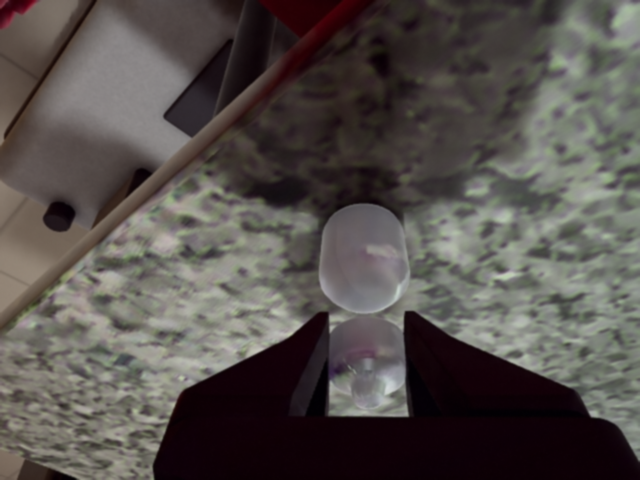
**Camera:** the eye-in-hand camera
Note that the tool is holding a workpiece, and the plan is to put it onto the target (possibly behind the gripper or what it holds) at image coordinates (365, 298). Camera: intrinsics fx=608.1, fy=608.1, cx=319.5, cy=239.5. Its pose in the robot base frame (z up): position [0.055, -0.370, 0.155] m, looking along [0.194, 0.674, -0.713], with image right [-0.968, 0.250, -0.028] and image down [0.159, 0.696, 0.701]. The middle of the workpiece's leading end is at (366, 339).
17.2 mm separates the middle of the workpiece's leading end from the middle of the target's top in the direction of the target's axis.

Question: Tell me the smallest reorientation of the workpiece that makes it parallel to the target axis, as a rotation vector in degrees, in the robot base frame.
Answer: [-1, 0, 0]
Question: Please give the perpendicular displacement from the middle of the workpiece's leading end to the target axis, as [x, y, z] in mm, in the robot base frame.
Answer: [0.3, 1.6, 0.0]
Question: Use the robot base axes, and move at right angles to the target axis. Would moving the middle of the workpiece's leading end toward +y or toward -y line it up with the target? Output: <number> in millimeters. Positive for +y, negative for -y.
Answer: 2
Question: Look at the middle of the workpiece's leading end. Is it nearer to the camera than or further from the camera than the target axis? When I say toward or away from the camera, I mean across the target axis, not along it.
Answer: nearer
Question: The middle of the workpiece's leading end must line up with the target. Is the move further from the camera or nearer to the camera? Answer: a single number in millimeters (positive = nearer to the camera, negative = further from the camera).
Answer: -2
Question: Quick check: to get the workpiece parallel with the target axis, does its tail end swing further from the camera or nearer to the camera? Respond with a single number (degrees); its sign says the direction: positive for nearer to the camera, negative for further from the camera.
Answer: -0.9
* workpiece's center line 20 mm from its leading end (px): (368, 399)
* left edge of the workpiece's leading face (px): (327, 340)
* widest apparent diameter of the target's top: 54 px
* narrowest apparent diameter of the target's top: 35 px
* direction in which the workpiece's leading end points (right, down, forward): [0.03, -0.69, 0.72]
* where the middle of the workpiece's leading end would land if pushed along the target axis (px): (364, 294)
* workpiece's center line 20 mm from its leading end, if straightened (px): (368, 400)
